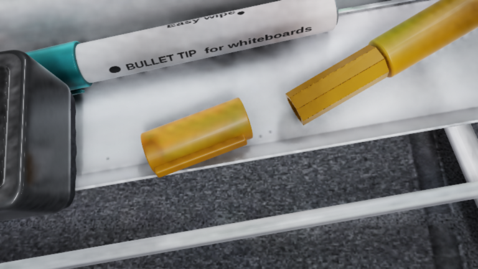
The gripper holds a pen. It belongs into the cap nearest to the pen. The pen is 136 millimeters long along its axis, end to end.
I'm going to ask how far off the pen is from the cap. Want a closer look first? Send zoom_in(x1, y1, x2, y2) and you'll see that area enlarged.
zoom_in(200, 10, 440, 250)
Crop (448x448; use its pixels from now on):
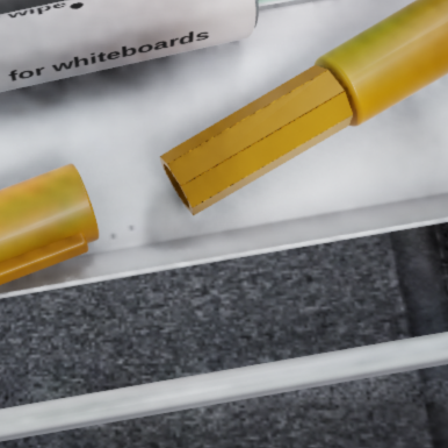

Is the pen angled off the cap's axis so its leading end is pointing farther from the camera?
yes

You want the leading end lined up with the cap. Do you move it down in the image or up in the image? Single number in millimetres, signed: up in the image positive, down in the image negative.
3.3
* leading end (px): (176, 186)
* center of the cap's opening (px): (85, 201)
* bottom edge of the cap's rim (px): (97, 236)
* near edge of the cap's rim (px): (89, 199)
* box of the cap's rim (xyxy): [73, 166, 98, 235]
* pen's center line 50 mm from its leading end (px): (396, 57)
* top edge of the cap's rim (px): (73, 166)
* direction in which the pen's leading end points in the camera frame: [-0.86, 0.50, 0.06]
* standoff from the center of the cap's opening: 18.3 mm
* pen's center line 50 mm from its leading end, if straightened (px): (399, 106)
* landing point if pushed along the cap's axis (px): (91, 216)
